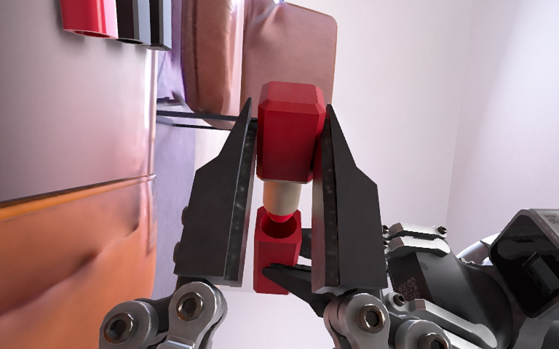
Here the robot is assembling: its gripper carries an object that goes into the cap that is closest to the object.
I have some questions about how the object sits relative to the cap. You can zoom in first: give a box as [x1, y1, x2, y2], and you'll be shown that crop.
[230, 150, 360, 280]
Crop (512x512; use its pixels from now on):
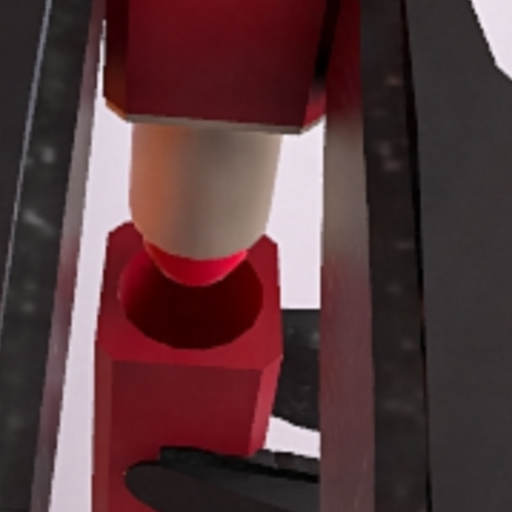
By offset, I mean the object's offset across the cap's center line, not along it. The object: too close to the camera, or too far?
Too far
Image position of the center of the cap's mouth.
(191, 290)
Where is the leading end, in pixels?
(193, 264)
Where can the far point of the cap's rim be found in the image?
(196, 237)
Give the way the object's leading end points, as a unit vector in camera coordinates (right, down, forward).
[-0.07, 0.77, 0.63]
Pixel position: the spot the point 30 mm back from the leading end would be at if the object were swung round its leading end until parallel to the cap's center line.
(214, 59)
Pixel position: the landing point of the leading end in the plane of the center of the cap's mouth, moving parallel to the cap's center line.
(191, 278)
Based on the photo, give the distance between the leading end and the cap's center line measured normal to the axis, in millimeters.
2 mm
